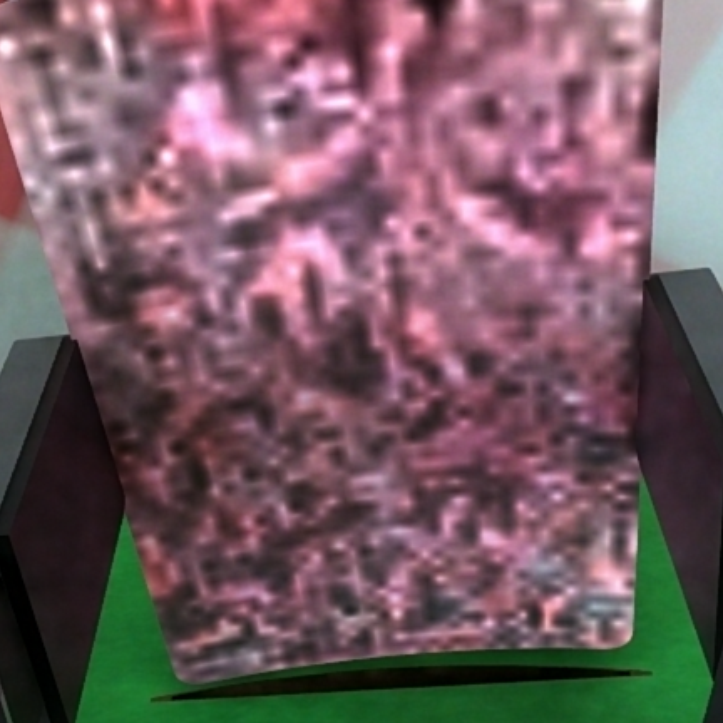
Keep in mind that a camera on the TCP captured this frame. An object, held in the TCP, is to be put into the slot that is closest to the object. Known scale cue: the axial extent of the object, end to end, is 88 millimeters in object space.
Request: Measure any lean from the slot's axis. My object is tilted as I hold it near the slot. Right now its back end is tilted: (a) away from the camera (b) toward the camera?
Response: b

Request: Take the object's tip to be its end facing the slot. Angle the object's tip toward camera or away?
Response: toward

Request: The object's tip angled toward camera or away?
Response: away

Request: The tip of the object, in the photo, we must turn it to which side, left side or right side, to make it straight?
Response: left

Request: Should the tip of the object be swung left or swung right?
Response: It should be swung left.
